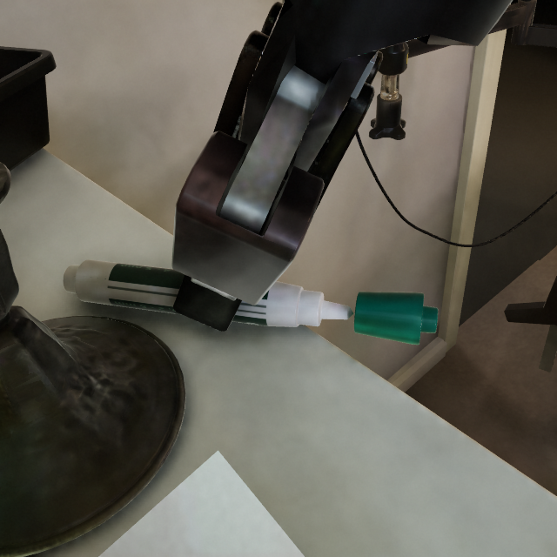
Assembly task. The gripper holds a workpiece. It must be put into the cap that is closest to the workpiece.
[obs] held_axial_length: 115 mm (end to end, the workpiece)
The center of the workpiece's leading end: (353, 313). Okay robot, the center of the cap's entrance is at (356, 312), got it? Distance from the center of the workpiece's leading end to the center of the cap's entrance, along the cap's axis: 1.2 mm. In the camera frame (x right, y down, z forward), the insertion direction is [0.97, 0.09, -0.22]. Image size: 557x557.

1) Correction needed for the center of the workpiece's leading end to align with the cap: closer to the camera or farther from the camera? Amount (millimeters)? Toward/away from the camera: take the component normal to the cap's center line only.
Unclear from this view: probably between 13.0 mm closer and 5.0 mm farther. A closer look or another angle would help.
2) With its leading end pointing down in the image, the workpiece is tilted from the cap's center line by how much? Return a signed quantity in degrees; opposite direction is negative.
1.0
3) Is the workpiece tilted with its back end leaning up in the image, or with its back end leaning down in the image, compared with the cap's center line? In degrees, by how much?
1.0° up
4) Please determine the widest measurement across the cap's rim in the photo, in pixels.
36
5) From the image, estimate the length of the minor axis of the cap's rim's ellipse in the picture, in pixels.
3
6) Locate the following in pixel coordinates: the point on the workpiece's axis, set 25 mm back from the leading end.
(287, 305)
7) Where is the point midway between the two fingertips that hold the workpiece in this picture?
(209, 297)
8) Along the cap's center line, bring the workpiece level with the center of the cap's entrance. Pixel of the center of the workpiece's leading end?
(357, 313)
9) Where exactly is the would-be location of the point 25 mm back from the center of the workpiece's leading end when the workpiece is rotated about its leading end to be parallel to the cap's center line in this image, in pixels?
(287, 306)
